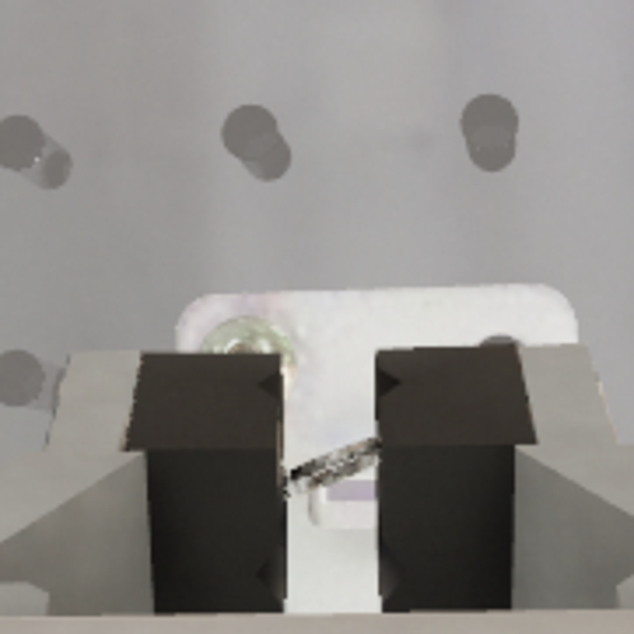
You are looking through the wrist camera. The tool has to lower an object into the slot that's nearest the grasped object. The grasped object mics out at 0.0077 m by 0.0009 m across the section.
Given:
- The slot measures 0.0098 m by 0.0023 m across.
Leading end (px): [332, 477]
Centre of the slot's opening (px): [371, 489]
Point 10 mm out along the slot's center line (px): [363, 488]
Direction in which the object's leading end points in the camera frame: [0.03, 0.18, 0.98]
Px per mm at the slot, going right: 10.5

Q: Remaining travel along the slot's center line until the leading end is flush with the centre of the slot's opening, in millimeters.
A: Hard to tell from nearly end-on: probably 19 to 40 mm. A side view would settle it.
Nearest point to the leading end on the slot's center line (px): [338, 482]
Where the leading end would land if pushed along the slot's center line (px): [366, 485]
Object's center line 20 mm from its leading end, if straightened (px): [305, 471]

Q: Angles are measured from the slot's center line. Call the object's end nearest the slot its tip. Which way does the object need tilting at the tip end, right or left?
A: Right

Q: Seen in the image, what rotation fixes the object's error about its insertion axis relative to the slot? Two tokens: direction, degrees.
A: clockwise 20

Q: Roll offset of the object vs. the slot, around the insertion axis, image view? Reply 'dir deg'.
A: ccw 20

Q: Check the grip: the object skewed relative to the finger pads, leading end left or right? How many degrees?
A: 0°

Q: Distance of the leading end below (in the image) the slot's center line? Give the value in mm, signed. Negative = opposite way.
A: -0.4

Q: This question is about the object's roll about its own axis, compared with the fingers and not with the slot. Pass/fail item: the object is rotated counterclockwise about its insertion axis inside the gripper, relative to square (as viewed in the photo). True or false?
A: True

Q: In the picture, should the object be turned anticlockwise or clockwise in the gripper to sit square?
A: clockwise
